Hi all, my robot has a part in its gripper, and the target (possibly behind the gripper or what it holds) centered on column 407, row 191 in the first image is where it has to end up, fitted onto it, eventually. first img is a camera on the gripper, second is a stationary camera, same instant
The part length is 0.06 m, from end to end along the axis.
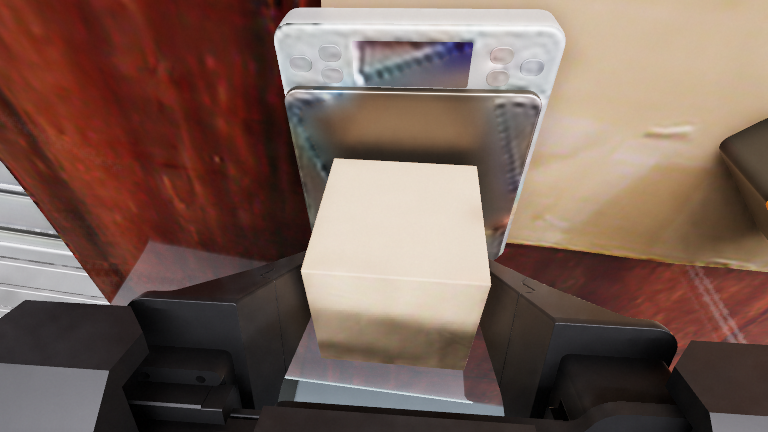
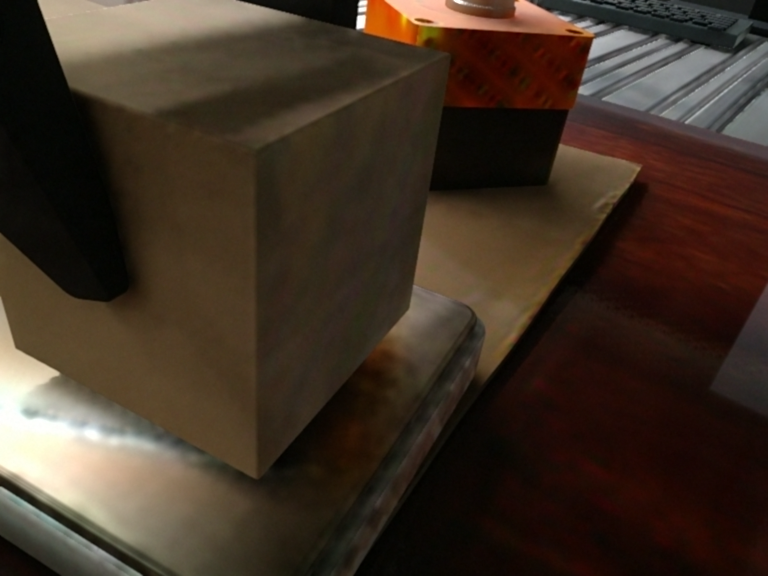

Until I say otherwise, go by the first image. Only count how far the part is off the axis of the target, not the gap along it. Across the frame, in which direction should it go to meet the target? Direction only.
right

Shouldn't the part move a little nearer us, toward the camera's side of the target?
Yes

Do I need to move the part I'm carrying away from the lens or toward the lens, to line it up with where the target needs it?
I need to move it toward the lens.

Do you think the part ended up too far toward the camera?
No
